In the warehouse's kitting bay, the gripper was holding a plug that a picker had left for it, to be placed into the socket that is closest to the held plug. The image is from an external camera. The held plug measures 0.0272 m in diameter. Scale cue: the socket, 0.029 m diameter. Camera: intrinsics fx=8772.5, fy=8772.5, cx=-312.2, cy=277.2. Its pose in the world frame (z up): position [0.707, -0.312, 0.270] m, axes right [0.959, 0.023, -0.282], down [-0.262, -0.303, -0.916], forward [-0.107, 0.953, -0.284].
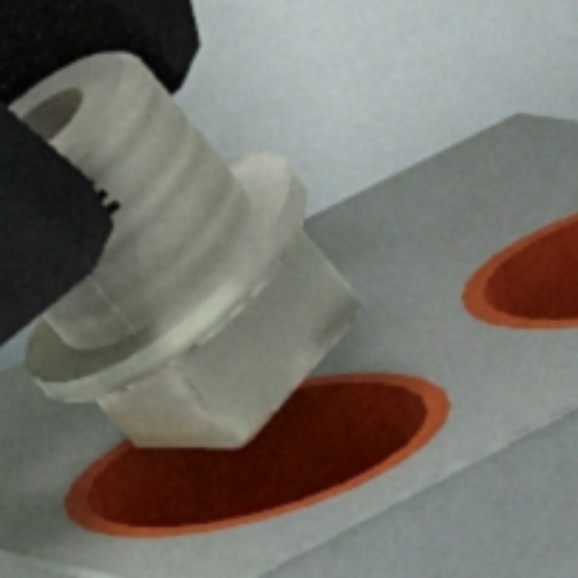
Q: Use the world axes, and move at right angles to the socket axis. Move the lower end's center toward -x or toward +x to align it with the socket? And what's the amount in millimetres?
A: 1.4 mm -x
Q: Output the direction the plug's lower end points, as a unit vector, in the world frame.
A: [0.37, 0.10, -0.92]
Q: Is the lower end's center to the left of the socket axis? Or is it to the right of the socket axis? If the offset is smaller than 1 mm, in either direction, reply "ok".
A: right
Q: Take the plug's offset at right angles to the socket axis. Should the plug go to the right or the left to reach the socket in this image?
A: The left
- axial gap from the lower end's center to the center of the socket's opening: 6.0 mm
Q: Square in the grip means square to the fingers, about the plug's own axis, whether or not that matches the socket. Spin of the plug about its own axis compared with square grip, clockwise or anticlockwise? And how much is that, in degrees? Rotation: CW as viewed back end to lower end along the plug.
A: 30° clockwise
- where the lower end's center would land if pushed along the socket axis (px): (272, 446)
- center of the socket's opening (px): (256, 453)
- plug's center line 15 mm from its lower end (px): (143, 249)
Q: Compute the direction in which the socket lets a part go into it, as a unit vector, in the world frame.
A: [0.00, 0.00, -1.00]
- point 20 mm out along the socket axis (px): (192, 231)
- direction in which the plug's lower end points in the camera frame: [0.62, 0.72, 0.31]
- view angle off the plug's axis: 69°
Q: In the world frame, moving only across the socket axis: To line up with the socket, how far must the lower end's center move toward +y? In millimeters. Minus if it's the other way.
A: -0.8
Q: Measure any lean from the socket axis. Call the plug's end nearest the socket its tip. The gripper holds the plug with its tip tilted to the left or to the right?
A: The tip is tilted to the right.
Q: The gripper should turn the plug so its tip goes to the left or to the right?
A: So the tip goes to the left.
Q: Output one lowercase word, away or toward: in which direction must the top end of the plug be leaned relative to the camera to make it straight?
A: away
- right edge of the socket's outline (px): (427, 404)
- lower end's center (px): (253, 379)
